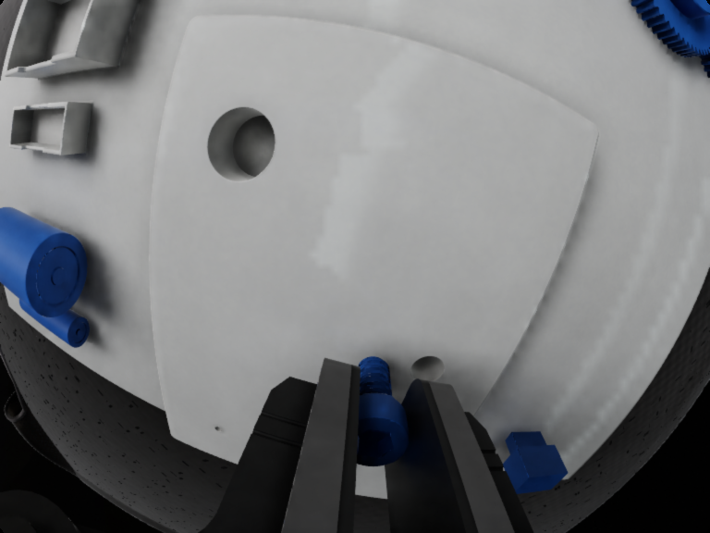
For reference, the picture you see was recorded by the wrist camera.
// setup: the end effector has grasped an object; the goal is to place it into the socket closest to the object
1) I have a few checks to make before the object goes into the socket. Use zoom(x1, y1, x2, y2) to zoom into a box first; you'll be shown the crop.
zoom(270, 280, 500, 510)
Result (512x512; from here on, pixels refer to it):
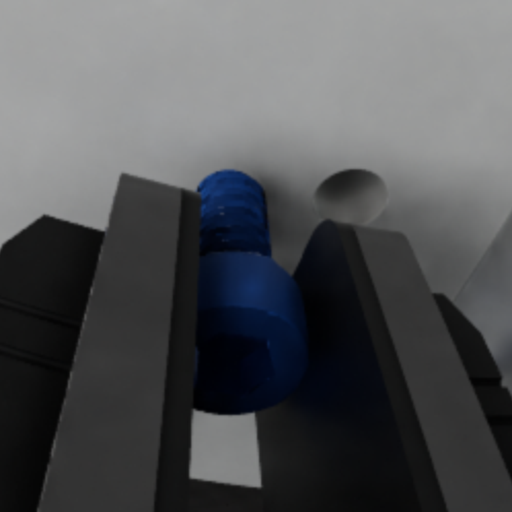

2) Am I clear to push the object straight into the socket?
Not yet. Tilt the object's tail end 2.1 deg left and 9.5 deg away from the camera, pivoting on its leading end. Shift the object 14.2 mm right and 3.9 mm away from the camera. Then slide it straight in.

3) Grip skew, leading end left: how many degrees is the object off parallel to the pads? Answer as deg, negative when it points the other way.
-3.0
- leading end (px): [230, 199]
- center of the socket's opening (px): [351, 200]
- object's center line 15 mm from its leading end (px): [230, 273]
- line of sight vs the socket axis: 40.2 deg
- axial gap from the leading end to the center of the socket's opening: 2.1 mm
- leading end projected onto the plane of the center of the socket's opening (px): [230, 188]
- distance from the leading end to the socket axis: 14.7 mm
